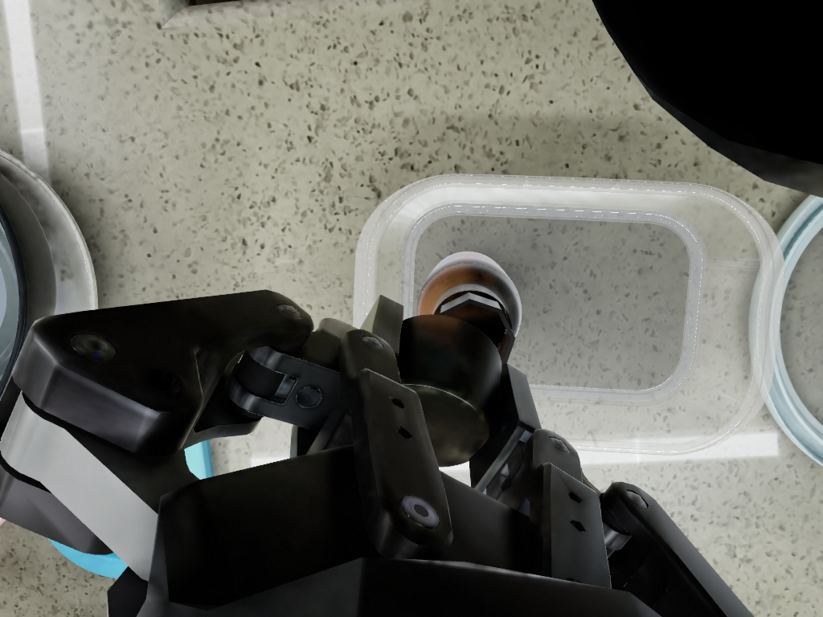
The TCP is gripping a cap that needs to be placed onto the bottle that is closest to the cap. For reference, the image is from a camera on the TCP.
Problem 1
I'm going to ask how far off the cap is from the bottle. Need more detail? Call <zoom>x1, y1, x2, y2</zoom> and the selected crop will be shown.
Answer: <zoom>350, 240, 560, 450</zoom>
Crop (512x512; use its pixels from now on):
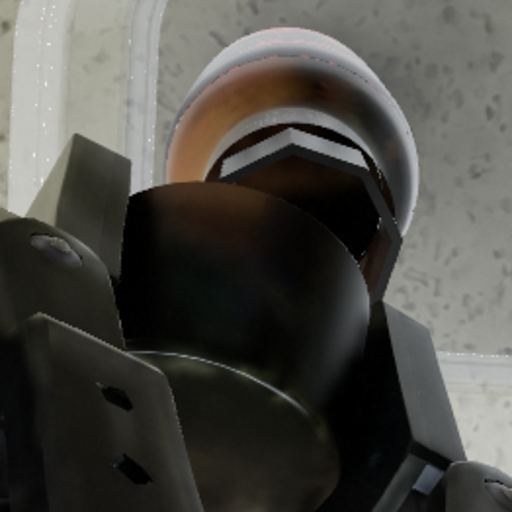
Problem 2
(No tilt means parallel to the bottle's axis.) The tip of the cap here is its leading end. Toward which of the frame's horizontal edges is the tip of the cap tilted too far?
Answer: Toward the top edge
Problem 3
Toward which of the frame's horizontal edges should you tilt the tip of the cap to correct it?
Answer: Toward the bottom edge
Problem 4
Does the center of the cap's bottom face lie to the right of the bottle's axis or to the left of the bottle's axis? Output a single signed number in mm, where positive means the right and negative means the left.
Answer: -9.1
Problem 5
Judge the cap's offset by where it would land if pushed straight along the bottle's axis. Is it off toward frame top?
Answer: Yes
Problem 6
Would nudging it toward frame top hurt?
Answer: Yes
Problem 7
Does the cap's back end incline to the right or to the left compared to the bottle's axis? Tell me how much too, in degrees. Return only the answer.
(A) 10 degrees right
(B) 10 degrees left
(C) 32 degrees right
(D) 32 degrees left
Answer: B
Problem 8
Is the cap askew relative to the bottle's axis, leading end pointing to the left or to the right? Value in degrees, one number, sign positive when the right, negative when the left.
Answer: +10
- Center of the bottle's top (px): (298, 247)
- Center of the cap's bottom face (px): (223, 291)
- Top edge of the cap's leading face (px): (204, 178)
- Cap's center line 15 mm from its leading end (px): (195, 388)
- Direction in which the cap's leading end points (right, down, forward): [0.23, -0.64, 0.73]
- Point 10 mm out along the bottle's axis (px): (299, 260)
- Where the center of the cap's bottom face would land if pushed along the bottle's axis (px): (231, 236)
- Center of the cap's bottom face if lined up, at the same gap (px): (302, 303)
